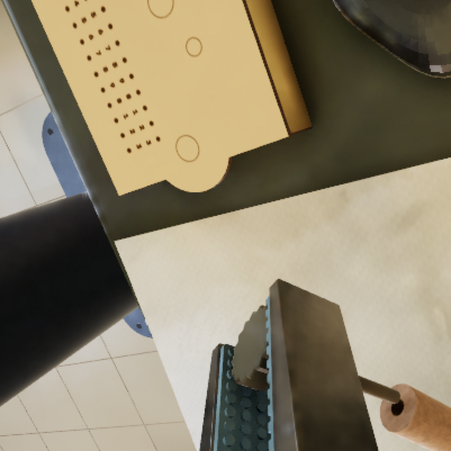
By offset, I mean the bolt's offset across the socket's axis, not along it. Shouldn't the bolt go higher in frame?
No
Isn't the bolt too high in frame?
Yes
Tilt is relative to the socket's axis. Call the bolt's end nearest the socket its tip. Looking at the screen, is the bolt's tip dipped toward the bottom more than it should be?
No
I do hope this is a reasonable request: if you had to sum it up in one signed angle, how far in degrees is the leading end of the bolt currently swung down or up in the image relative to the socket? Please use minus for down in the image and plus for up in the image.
+4°
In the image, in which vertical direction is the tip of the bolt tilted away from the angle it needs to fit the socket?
Up
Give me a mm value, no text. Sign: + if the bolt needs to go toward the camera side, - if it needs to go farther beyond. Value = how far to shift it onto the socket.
-1.9
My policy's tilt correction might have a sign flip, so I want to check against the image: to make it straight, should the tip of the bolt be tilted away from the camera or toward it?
The tip should be tilted away from the camera.
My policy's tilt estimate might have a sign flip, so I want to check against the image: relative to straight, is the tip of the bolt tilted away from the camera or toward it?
The tip is tilted toward the camera.
